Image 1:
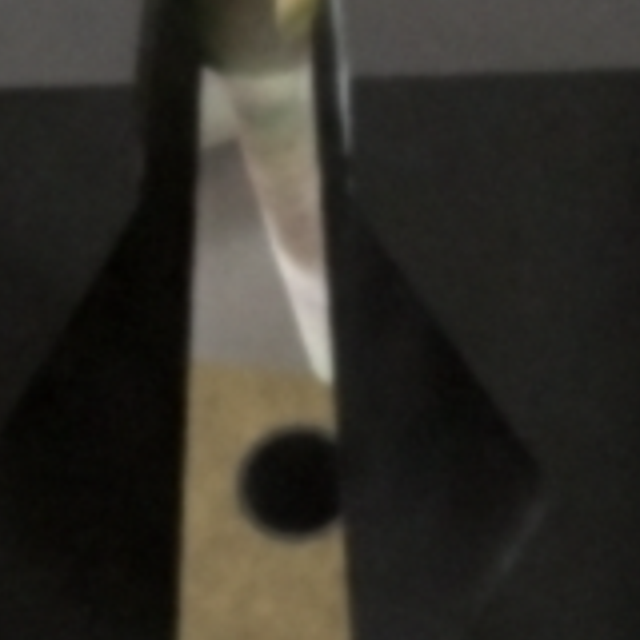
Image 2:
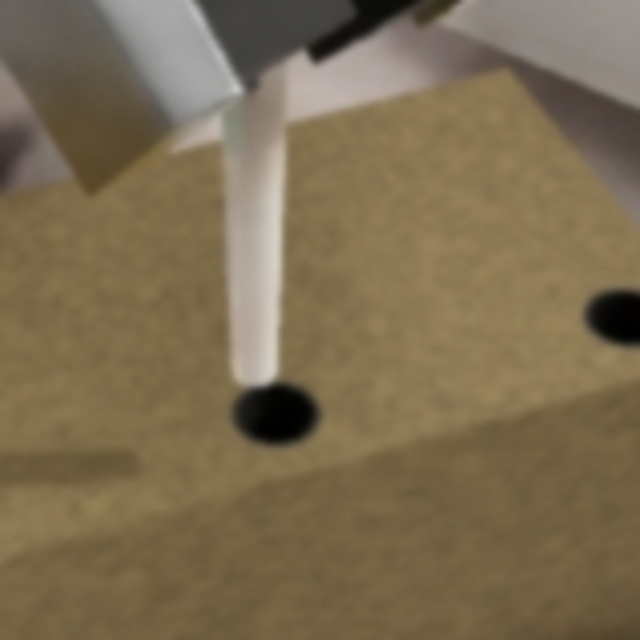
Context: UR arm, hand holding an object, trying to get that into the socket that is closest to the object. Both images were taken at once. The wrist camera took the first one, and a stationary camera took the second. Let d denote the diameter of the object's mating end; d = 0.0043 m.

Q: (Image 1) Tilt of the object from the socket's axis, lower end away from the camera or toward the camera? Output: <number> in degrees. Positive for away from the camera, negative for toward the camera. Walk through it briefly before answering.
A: Lower end at (342, 357)
30 mm back along its center line: (272, 63)
If it were straight, that would be at (265, 85)
The difference has a component of 18.3 px away from the camera
At about 19.78 px/mm, that's 18.3 / 19.78 = 0.9 mm
Its rear end leans asin(0.9 / 30) = 2° that way, so its lower end points toward the camera
Final answer: -2
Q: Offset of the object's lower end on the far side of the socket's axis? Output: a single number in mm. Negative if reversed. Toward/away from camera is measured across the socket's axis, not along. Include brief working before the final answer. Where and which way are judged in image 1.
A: Image 1: lower end at (342, 357), socket at (298, 482)
Image 2: lower end at (254, 370), socket at (275, 413)
Let g be the gap along the axis, d the offset away from image 1's camera, and s the offset to the right in image 1
s ≈ 4.2 mm
In image 1 it looks 5.3 mm out along the axis: 0.38 g + 0.93 d - 0.03 s = 5.3
In image 2 it looks 3.1 mm out along the axis: 0.68 g - 0.5 d - 0.53 s = 3.1
Solving: g = 9.3 mm, d = 2.0 mm
Final answer: 2.0
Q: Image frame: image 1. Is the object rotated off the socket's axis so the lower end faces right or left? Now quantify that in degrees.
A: Left, 1°
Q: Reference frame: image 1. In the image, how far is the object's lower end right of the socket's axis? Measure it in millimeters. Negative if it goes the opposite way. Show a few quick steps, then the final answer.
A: Lower end at (342, 357), socket at (298, 482)
Gap along the axis ≈ 9.4 mm
Pushed straight in, it lands at (362, 426)
Its miss has a component of 77.8 px right
Scale that way ≈ 18.43 px/mm
Offset = 77.8 / 18.43 = 4.2 mm
Final answer: 4.2
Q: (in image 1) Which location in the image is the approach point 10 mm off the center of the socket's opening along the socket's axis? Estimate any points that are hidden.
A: (274, 412)
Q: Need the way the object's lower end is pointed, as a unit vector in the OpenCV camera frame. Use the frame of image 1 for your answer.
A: [0.10, 0.58, 0.81]
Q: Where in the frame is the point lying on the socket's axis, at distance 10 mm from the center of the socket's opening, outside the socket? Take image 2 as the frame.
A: (273, 321)
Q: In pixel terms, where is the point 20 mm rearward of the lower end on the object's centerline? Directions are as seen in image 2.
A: (250, 164)
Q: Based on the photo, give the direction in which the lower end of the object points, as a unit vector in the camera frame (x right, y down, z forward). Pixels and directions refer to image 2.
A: [0.09, 0.74, 0.66]
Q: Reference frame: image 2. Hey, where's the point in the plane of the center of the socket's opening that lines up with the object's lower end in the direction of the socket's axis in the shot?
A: (257, 457)
